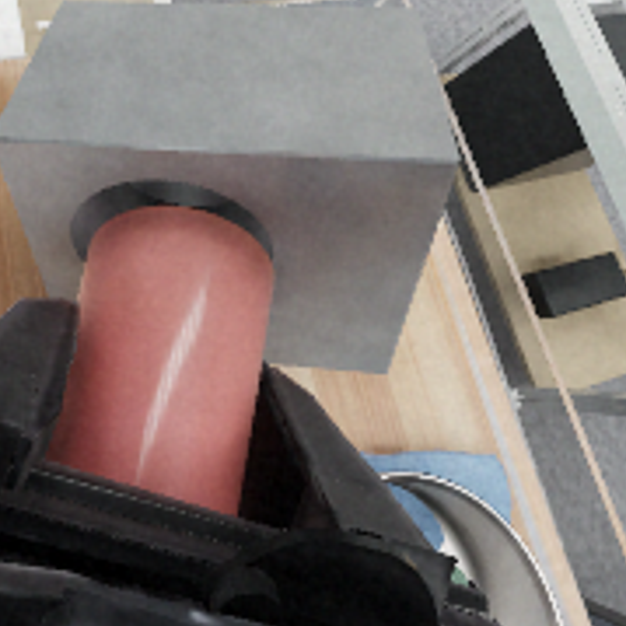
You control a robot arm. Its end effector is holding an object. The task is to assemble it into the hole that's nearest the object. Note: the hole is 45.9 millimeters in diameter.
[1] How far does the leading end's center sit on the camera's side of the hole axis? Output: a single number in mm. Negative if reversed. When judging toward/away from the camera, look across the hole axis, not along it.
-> -4.6
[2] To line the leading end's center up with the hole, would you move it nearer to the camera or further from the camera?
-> Nearer
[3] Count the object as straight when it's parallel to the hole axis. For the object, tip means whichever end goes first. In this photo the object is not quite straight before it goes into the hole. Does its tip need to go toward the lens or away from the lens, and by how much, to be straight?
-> Toward the lens, 4°
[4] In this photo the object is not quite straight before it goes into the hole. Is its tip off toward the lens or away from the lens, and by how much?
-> Away from the lens, 4°
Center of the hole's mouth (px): [170, 249]
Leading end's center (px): [180, 270]
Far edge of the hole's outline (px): [162, 302]
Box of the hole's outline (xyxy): [71, 180, 273, 304]
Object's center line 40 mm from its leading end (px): [145, 453]
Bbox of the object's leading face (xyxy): [89, 205, 274, 325]
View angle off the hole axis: 55 deg
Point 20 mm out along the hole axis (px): [156, 331]
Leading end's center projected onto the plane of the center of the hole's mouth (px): [181, 263]
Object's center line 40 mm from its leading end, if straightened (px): [149, 460]
